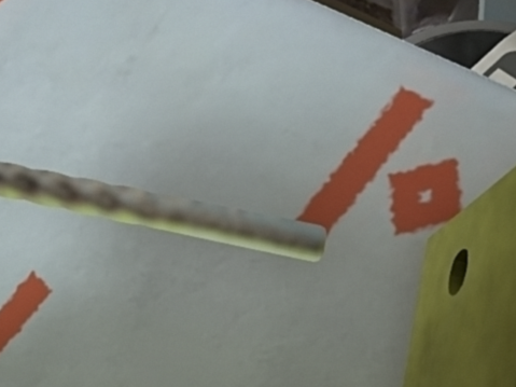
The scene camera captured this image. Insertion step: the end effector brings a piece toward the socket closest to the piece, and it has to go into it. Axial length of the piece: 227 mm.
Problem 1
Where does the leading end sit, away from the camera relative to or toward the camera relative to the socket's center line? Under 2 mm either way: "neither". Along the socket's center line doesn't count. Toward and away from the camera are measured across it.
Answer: neither
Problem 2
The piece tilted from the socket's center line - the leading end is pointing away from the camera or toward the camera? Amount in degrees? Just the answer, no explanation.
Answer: 2° toward
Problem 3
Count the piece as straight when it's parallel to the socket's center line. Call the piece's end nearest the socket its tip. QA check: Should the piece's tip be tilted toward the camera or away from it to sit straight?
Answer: The tip should be tilted 2° away from the camera.
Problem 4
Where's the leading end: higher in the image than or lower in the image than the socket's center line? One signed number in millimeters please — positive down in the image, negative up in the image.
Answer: 1.8
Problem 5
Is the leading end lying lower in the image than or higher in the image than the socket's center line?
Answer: Lower
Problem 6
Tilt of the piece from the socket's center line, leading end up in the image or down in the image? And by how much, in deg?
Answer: 5° up
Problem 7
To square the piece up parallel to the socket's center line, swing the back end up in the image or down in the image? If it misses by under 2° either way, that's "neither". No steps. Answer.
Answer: Up
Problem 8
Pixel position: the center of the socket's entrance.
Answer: (458, 271)
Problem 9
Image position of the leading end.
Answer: (323, 244)
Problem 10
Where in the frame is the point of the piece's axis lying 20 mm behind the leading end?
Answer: (198, 218)
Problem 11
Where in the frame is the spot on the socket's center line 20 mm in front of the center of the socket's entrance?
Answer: (330, 234)
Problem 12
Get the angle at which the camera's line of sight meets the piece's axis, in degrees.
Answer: 84
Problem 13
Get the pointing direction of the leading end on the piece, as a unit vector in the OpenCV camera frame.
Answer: [0.97, 0.19, -0.12]
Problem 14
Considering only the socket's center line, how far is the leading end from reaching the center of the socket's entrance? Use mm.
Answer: 20.3 mm
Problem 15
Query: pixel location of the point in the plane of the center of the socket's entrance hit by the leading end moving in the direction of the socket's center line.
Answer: (452, 282)
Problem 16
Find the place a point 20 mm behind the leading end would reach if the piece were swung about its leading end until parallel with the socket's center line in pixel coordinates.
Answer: (200, 209)
